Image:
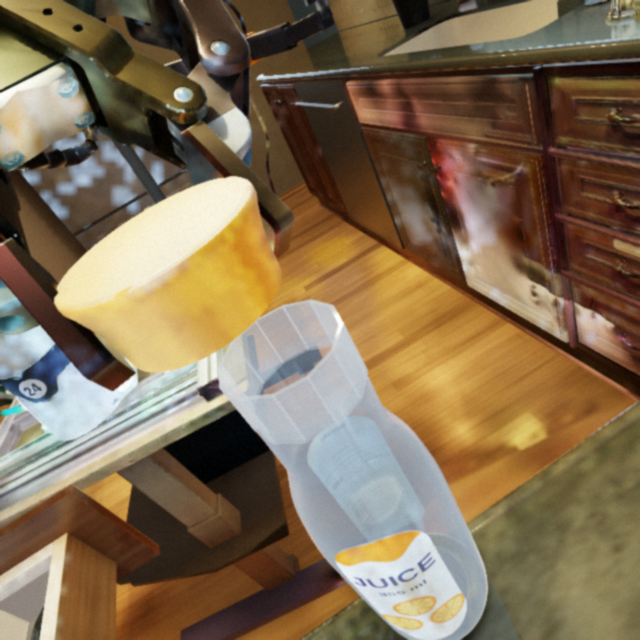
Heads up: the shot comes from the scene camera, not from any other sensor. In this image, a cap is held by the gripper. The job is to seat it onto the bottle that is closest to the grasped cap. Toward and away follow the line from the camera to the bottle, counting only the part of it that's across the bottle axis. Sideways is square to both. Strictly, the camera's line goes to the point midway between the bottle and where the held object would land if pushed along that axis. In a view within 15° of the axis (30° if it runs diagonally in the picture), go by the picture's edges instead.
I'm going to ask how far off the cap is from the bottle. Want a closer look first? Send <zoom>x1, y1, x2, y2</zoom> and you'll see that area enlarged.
<zoom>140, 150, 480, 490</zoom>
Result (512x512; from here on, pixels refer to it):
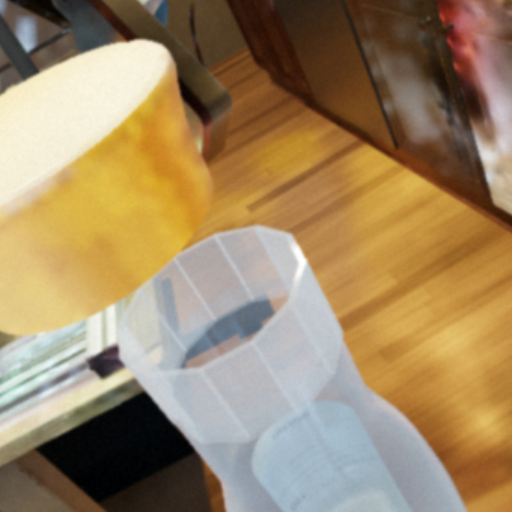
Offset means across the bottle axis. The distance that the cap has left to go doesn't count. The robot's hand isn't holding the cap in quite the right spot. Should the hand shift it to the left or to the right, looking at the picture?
It should shift it to the right.
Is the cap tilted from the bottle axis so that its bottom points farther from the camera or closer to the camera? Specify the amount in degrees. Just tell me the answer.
0.1° farther
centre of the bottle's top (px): x=207, y=293
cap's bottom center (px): x=98, y=239
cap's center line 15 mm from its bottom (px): x=48, y=170
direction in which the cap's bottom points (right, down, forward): [0.41, 0.73, 0.55]
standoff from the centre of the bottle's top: 22.1 mm
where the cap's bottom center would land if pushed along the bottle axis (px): x=161, y=323
